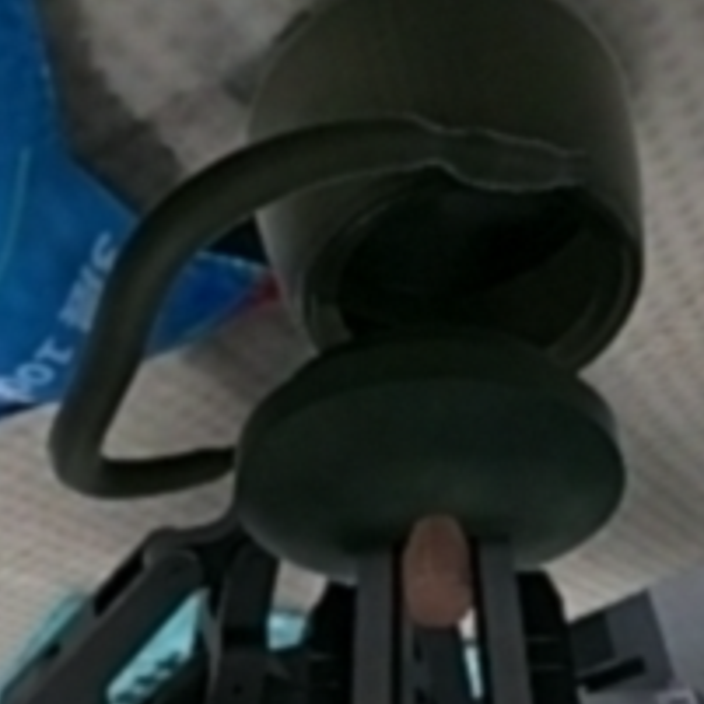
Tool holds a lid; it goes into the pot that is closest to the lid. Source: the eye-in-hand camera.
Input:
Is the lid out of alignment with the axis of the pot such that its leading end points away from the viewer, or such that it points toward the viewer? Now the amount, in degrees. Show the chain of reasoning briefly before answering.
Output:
Leading end at (430, 431)
30 mm back along its center line: (437, 587)
If it were straight, that would be at (452, 586)
The difference has a component of 1.4 px toward the viewer
At about 2.8 px/mm, that's 1.4 / 2.8 = 0.5 mm
Its back end leans asin(0.5 / 30) = 1° that way, so its leading end points away from the viewer
Answer: Away, 1°
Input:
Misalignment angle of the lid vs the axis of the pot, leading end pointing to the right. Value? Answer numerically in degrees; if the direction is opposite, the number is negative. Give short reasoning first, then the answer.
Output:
Leading end at (430, 431)
30 mm back along its center line: (437, 587)
If it were straight, that would be at (452, 586)
The difference has a component of 15.3 px to the left
At about 6.41 px/mm, that's 15.3 / 6.41 = 2.4 mm
Its back end leans asin(2.4 / 30) = 5° that way, so its leading end points to the right
Answer: 5
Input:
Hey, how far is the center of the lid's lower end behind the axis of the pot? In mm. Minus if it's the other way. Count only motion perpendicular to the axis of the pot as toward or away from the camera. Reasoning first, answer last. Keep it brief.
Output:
Leading end at (430, 431), pot at (475, 311)
Gap along the axis ≈ 34.6 mm
Pushed straight in, it lands at (412, 298)
Its miss has a component of 23.5 px toward the viewer
Scale that way ≈ 3.3 px/mm
Offset = 23.5 / 3.3 = 7.1 mm
Answer: -7.1
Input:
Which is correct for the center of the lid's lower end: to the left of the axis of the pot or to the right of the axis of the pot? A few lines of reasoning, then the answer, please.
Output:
Leading end at (430, 431), pot at (475, 311)
Gap along the axis ≈ 34.6 mm
Pushed straight in, it lands at (412, 298)
Its miss has a component of 59.5 px to the left
Scale that way ≈ 4.69 px/mm
Offset = 59.5 / 4.69 = 12.7 mm
Answer: Left
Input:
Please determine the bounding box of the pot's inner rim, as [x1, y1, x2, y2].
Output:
[311, 179, 629, 410]
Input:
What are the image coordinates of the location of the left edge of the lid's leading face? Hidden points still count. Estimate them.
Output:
(277, 449)
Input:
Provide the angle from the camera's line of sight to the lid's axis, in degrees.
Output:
54°
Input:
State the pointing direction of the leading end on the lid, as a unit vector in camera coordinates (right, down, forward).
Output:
[-0.08, -0.75, 0.66]
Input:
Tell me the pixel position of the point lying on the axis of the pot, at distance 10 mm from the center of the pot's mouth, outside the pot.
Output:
(482, 345)
